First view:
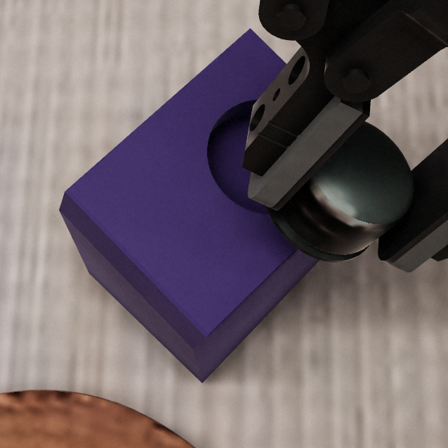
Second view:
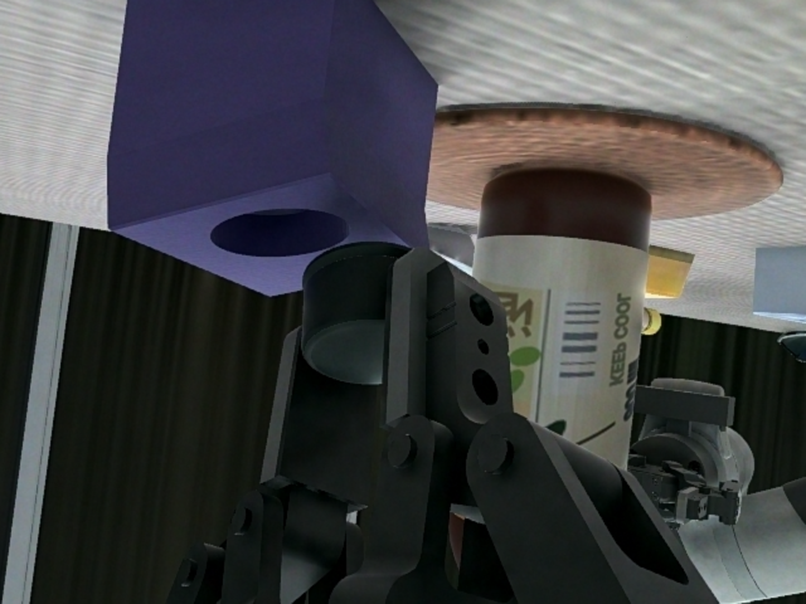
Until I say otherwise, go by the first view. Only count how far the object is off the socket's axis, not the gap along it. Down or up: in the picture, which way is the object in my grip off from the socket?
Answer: down

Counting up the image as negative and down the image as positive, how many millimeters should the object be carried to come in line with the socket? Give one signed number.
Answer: -16.7 mm

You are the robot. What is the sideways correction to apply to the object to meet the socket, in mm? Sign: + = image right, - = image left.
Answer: -8.3 mm

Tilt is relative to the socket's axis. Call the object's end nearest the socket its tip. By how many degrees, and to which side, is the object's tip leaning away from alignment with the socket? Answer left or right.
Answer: 14.7 degrees, left

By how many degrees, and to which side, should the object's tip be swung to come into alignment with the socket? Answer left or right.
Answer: 14.7 degrees, right

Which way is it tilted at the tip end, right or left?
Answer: left

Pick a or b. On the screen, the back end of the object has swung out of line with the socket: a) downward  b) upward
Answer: b
